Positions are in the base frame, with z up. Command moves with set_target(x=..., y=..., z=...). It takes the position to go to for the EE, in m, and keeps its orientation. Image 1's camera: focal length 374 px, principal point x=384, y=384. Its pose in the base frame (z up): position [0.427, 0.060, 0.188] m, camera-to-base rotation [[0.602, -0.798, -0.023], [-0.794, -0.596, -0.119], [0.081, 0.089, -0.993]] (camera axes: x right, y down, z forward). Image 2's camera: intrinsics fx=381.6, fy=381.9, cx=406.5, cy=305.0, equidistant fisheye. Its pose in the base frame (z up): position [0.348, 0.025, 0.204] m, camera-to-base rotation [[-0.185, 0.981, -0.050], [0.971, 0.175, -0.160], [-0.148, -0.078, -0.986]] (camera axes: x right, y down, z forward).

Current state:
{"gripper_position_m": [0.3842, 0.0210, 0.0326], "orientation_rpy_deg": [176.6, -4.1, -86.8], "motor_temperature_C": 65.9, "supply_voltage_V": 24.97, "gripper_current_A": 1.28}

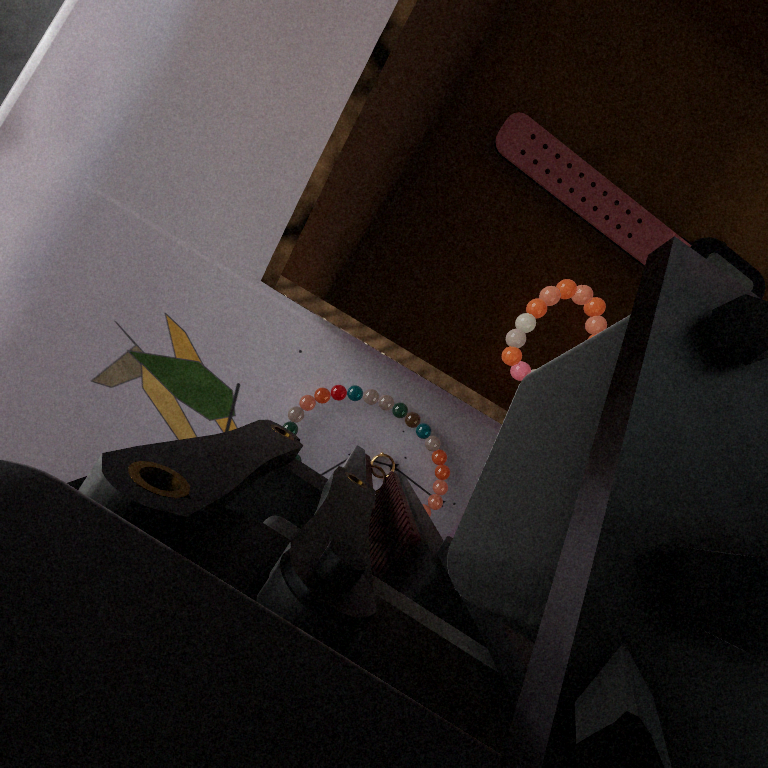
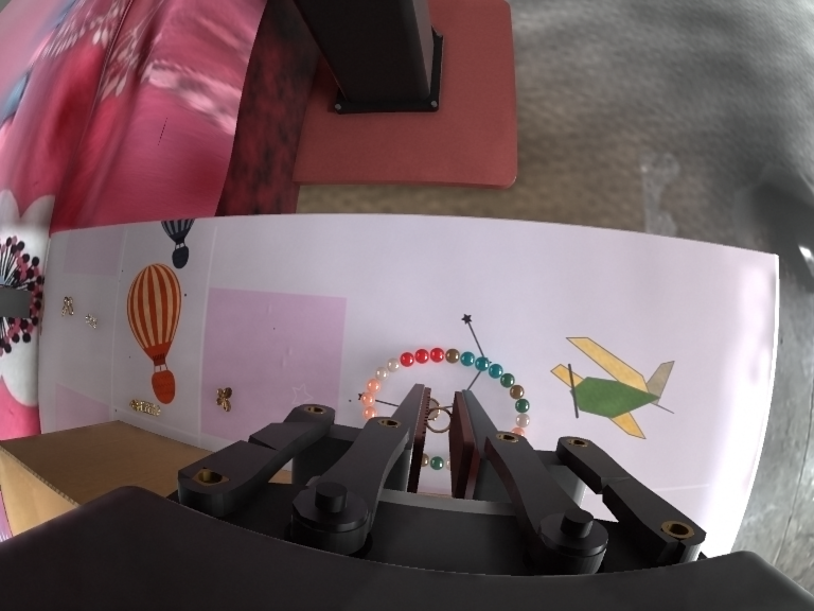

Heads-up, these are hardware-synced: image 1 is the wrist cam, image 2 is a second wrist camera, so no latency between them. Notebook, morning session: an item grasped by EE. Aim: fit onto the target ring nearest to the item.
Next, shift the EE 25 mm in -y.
set_target(x=0.3842, y=-0.0040, z=0.0326)

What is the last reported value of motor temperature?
65.9 C
